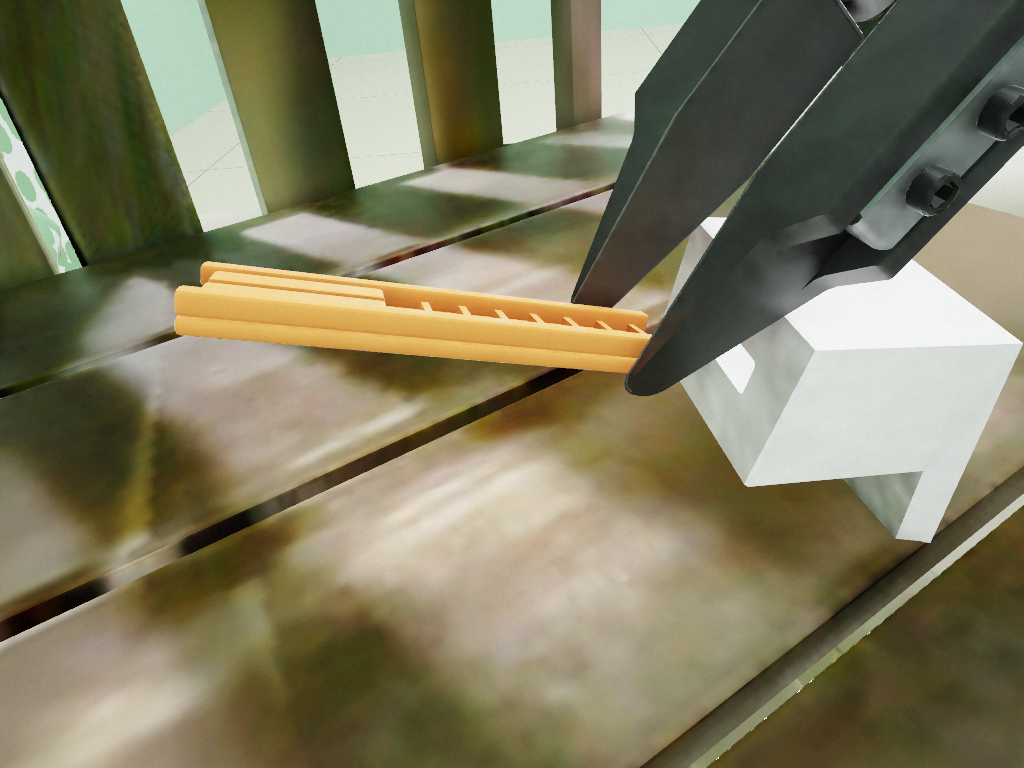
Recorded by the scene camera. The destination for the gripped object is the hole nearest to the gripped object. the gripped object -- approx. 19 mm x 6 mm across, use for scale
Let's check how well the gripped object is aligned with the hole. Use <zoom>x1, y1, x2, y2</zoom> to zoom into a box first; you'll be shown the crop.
<zoom>240, 0, 820, 580</zoom>
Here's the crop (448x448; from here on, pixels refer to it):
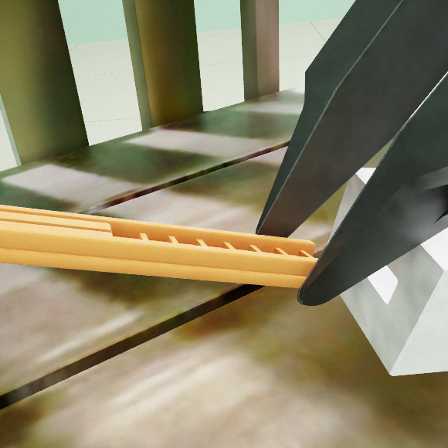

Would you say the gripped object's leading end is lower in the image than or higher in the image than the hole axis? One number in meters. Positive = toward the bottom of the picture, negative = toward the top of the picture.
-0.0003

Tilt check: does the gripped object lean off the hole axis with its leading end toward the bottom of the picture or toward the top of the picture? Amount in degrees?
down, 7°

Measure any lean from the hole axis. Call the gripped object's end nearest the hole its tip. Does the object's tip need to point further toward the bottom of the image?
No

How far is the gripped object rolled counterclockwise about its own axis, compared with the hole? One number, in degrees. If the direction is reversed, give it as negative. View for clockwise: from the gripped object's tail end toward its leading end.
19

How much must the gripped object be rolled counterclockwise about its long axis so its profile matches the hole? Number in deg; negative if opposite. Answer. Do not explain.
-19

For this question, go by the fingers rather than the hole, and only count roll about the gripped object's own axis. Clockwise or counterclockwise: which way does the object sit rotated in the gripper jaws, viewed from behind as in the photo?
Counterclockwise

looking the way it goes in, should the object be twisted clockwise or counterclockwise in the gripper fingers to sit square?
clockwise

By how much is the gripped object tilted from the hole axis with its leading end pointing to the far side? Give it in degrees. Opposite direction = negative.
2
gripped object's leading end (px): (327, 264)
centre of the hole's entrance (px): (371, 265)
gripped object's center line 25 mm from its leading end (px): (216, 253)
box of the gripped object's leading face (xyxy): [305, 240, 352, 293]
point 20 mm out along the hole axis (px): (287, 267)
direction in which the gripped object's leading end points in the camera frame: [0.96, 0.07, 0.28]
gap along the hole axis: 0.0107 m
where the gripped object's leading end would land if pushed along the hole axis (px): (371, 263)
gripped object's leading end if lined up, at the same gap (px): (327, 266)
